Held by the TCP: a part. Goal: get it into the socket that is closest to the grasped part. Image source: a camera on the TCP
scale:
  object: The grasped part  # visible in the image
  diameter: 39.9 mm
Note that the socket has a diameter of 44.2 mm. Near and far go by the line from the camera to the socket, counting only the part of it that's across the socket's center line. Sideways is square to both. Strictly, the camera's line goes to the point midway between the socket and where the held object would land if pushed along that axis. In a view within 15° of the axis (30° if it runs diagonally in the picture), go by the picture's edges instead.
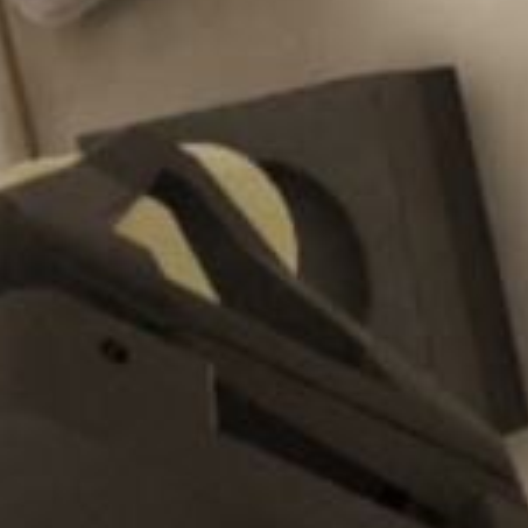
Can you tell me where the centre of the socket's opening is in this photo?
[265, 275]
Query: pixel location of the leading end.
[211, 247]
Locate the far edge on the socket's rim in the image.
[178, 302]
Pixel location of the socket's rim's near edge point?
[362, 245]
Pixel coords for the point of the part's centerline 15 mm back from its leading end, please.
[165, 258]
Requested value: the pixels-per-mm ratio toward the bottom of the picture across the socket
5.4
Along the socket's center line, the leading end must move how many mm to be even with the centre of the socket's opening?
6.1 mm
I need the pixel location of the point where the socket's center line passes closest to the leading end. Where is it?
[248, 281]
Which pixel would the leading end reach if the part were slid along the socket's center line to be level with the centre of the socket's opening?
[228, 242]
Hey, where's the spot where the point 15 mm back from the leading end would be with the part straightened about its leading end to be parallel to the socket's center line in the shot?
[165, 261]
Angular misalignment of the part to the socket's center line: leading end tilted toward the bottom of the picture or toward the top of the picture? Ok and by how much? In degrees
Down, 1°
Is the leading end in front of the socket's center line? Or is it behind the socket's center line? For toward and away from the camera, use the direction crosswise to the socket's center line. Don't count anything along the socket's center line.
Behind
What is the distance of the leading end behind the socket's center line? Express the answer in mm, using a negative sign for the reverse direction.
6.0
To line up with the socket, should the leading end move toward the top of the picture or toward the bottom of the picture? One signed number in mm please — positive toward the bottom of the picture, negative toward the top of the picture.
7.9
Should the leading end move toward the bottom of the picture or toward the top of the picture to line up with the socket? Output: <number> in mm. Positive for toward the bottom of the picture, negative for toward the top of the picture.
7.9
